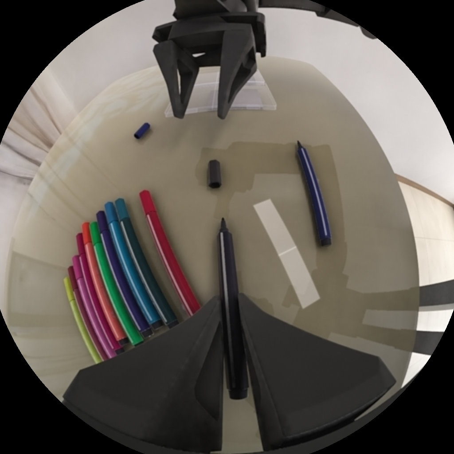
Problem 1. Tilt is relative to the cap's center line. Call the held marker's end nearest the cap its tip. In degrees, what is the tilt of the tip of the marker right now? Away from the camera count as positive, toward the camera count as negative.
+20°
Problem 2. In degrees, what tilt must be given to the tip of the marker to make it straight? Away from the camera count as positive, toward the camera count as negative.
-20°
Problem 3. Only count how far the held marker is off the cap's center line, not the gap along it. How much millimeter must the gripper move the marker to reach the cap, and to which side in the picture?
4.2 mm to the left
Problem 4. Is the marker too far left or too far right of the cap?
right
